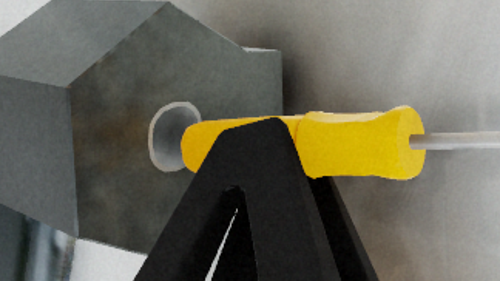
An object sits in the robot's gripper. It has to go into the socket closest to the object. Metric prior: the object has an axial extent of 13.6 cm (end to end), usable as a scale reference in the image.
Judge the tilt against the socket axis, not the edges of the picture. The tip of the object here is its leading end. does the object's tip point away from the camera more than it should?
no
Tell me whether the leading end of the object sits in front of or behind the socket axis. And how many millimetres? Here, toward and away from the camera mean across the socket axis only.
0.3 mm in front
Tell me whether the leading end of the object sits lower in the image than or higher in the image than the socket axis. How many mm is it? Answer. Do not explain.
1.5 mm lower
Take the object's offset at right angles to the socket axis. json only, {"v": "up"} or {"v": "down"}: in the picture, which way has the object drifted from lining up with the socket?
{"v": "down"}
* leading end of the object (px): [193, 147]
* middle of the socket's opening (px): [176, 136]
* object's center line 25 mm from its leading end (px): [288, 145]
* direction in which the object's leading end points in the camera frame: [-0.82, 0.11, 0.56]
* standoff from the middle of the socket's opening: 6.7 mm
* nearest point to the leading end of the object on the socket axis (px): [196, 141]
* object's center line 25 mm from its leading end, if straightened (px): [278, 168]
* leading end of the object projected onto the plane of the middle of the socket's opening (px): [173, 142]
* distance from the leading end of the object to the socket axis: 1.5 mm
